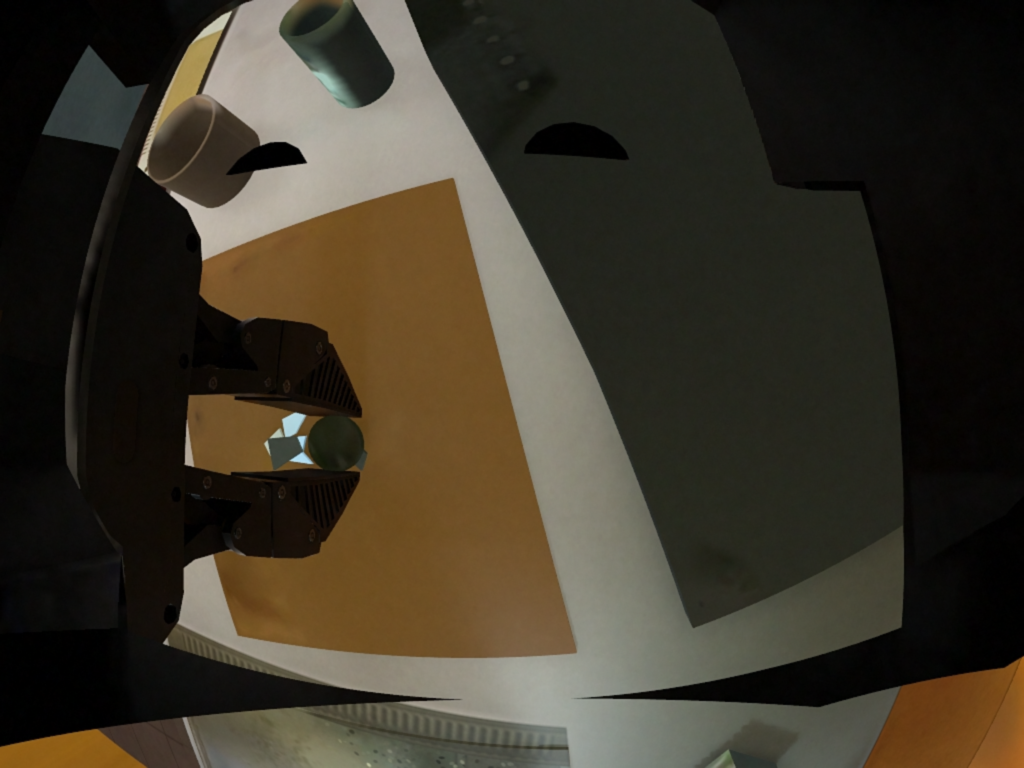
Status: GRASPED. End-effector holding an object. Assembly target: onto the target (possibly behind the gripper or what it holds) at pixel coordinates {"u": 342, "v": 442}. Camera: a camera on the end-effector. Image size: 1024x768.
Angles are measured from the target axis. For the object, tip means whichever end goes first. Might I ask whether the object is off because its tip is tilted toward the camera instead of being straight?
No
